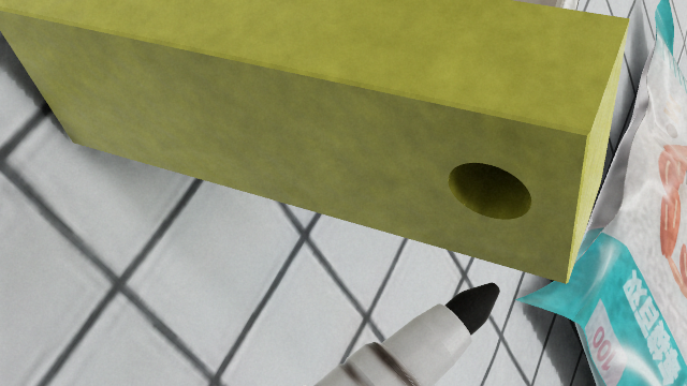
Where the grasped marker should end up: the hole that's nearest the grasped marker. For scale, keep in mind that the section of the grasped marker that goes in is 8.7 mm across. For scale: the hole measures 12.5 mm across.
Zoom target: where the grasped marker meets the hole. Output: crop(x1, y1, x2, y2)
crop(360, 70, 670, 380)
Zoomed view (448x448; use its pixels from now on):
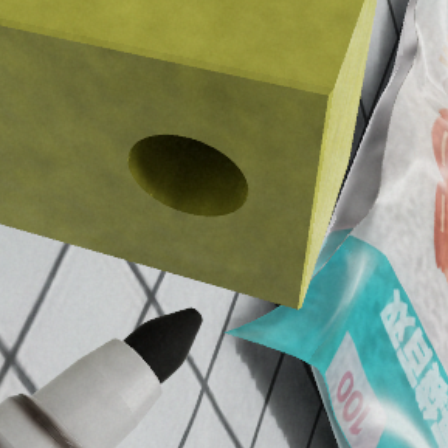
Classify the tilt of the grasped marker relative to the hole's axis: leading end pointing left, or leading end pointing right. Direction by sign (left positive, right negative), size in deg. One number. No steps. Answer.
-26
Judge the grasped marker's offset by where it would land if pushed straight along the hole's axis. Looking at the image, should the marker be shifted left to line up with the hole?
Yes
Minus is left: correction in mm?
-5.9 mm
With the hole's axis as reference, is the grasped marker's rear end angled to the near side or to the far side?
far side
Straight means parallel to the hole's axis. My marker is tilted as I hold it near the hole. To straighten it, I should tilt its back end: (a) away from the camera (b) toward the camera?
b
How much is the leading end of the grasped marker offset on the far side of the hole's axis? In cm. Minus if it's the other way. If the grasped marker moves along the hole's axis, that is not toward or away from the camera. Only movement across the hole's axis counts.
0.37
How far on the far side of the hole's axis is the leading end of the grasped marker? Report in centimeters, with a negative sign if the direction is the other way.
0.37
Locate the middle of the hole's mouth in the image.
[186, 176]
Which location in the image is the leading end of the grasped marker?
[198, 313]
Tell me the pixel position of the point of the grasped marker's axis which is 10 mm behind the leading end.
[122, 379]
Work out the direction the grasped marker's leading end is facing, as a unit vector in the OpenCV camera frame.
[0.76, -0.60, 0.23]
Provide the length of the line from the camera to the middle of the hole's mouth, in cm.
11.3 cm
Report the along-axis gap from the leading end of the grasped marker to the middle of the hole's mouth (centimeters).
1.20 cm
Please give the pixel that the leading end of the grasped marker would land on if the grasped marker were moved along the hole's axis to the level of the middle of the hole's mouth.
[234, 217]
